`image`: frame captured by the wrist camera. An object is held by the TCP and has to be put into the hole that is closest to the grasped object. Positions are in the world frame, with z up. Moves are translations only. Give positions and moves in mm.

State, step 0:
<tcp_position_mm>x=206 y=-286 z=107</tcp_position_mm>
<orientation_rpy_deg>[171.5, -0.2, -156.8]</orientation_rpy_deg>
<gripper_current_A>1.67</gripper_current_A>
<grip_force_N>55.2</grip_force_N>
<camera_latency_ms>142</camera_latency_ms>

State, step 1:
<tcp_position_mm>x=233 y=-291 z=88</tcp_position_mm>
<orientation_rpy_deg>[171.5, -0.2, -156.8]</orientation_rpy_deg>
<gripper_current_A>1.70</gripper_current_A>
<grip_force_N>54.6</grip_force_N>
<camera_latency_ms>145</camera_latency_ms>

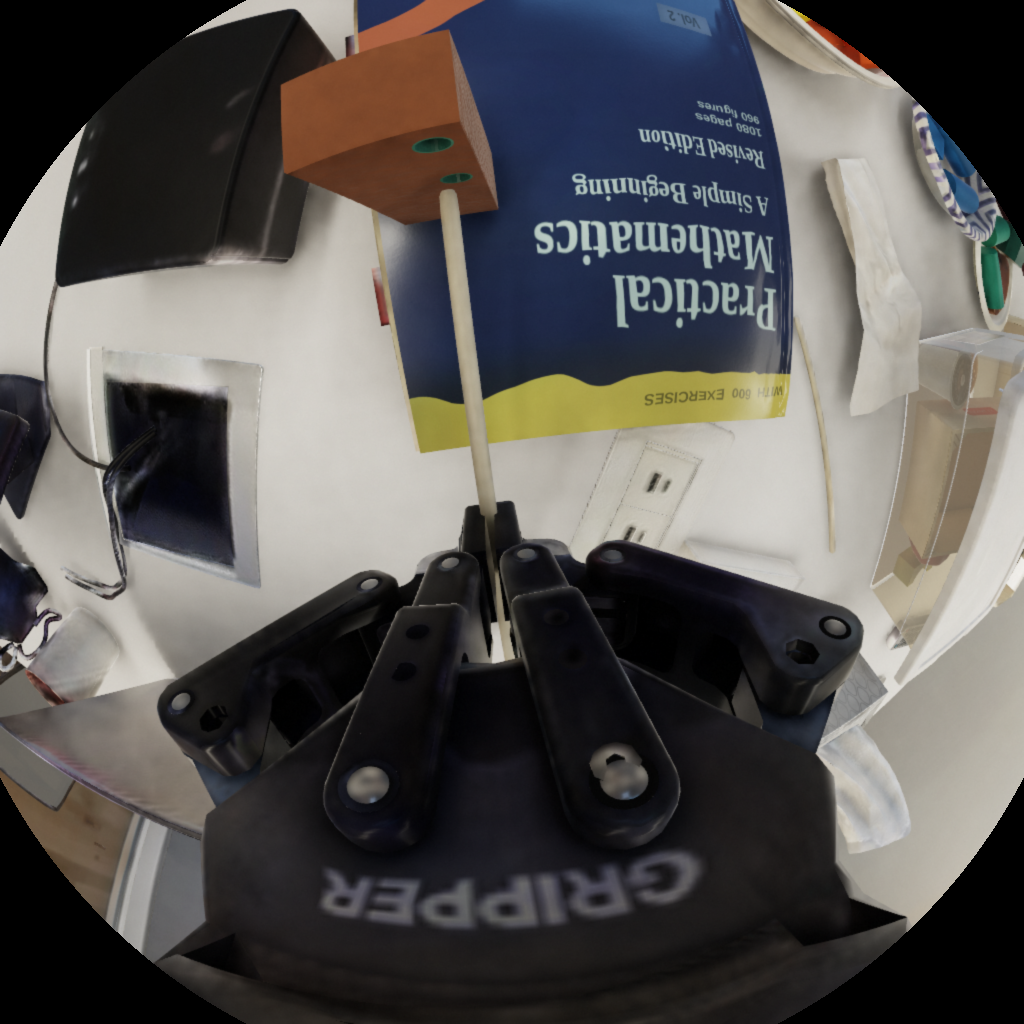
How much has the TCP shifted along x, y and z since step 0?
x=27 y=-5 z=-19
